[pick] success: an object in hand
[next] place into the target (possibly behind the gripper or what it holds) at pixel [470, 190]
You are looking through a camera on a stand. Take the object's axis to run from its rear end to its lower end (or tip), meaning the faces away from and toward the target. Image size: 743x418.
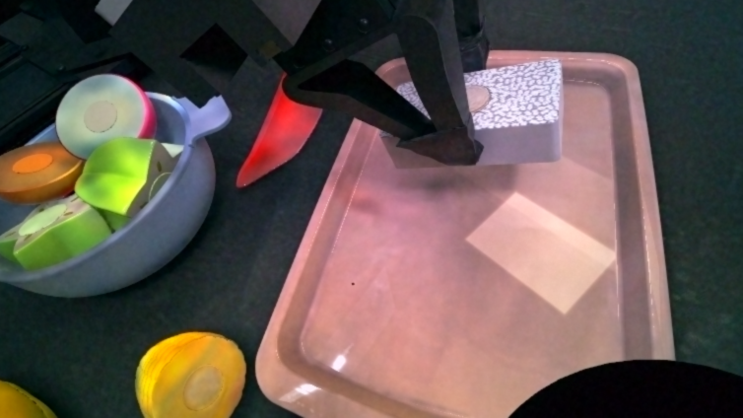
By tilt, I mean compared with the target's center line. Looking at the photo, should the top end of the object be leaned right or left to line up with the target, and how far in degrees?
Right, 10°

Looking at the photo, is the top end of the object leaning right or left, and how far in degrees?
Left, 10°

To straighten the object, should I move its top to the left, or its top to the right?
Top to the right

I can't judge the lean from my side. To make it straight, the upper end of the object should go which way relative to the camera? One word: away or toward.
toward

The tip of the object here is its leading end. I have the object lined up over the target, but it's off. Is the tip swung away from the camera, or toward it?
Toward the camera.

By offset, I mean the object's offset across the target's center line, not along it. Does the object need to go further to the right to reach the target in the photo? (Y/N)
N

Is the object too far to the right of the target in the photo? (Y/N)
Y

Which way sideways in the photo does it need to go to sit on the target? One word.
left

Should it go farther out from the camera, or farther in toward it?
Farther in toward the camera, 13 mm.

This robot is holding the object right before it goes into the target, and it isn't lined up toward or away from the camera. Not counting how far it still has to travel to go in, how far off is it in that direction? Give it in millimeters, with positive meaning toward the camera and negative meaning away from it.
-13 mm

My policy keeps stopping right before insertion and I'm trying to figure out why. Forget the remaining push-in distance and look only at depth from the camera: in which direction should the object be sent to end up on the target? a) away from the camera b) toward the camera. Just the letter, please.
b
